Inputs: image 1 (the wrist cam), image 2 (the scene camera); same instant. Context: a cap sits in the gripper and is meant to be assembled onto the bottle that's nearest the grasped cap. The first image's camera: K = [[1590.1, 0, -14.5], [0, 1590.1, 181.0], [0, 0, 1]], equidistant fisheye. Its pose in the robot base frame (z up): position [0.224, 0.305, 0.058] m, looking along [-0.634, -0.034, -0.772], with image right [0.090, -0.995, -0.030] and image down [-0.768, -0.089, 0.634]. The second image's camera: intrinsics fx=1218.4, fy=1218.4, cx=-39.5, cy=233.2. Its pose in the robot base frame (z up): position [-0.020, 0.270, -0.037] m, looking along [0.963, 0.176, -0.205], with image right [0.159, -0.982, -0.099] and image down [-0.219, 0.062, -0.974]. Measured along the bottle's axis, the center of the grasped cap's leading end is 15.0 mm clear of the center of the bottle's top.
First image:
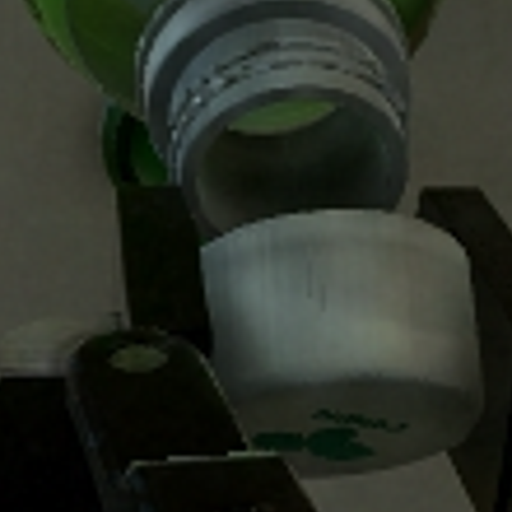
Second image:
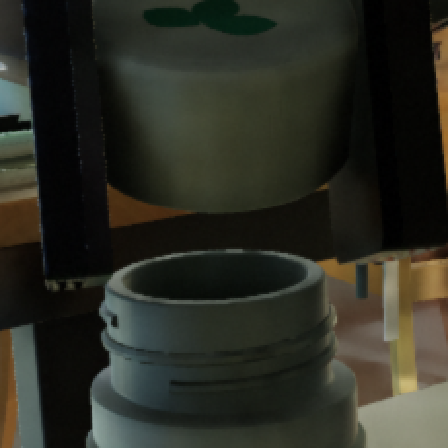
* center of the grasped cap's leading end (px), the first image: [321, 273]
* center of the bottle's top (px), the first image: [294, 179]
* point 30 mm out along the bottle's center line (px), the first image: [330, 383]
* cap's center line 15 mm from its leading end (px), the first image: [333, 413]
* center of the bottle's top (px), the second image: [213, 275]
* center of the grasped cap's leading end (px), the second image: [214, 146]
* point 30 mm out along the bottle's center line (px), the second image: [198, 15]
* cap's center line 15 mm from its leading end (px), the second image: [216, 25]
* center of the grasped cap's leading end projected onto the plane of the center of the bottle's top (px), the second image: [221, 273]
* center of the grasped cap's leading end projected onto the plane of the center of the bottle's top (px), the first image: [303, 178]

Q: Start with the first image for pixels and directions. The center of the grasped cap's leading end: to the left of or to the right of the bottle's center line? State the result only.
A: right

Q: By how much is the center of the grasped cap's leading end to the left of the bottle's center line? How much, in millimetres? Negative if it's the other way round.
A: -1

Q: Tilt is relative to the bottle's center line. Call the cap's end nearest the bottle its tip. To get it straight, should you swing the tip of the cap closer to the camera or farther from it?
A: farther

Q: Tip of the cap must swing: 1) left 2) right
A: 1

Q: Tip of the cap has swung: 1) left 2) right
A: 2

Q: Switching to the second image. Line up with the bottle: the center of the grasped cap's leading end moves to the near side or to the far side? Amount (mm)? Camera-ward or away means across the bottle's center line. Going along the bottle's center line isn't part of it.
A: 0 mm
